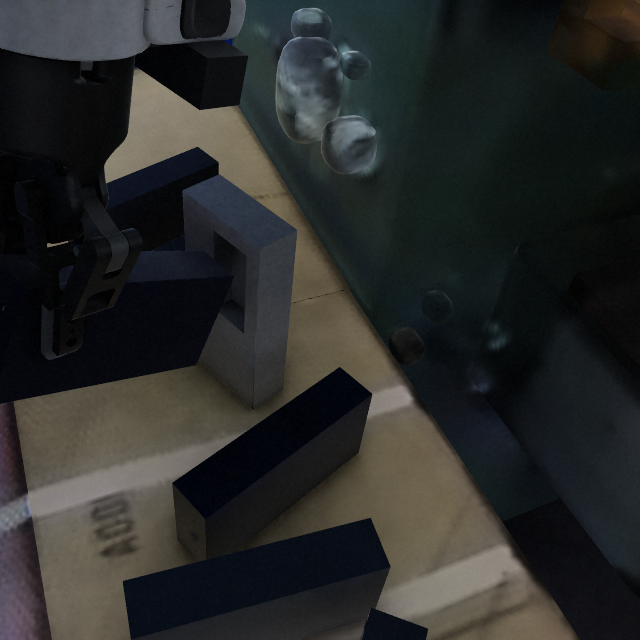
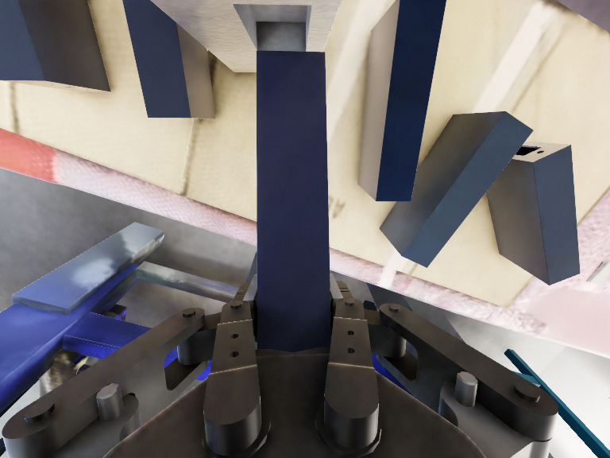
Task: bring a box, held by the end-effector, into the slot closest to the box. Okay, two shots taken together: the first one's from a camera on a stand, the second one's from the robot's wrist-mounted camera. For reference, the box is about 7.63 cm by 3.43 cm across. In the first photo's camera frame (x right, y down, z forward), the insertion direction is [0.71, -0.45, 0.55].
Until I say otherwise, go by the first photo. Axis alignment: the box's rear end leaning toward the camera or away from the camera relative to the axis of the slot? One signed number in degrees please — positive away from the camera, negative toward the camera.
-21
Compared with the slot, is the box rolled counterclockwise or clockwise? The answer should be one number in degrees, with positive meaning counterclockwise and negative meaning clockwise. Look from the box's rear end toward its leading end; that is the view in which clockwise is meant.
-1
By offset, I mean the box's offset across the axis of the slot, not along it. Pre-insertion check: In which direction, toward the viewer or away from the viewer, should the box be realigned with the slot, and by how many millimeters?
Away from the viewer, 5 mm
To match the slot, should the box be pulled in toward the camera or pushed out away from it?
Pushed out
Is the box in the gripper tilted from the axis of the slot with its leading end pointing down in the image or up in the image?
Down
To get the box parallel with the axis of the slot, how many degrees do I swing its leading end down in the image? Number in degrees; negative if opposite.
-16
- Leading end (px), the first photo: x=199, y=308
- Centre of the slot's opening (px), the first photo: x=229, y=283
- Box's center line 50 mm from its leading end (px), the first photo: x=144, y=314
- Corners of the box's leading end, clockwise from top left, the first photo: x=203, y=249, x=234, y=276, x=196, y=365, x=167, y=338
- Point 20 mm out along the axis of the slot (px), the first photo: x=207, y=295
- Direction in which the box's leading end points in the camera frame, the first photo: [0.59, -0.09, 0.80]
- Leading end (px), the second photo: x=291, y=96
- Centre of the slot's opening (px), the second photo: x=278, y=33
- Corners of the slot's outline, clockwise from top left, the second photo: x=232, y=3, x=311, y=5, x=305, y=51, x=257, y=51
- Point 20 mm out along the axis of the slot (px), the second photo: x=279, y=72
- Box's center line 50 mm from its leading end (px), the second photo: x=292, y=172
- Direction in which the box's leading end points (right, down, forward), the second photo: [-0.02, -1.00, 0.06]
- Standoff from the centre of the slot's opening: 33 mm
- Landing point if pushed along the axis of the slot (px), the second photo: x=290, y=33
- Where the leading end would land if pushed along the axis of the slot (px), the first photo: x=235, y=288
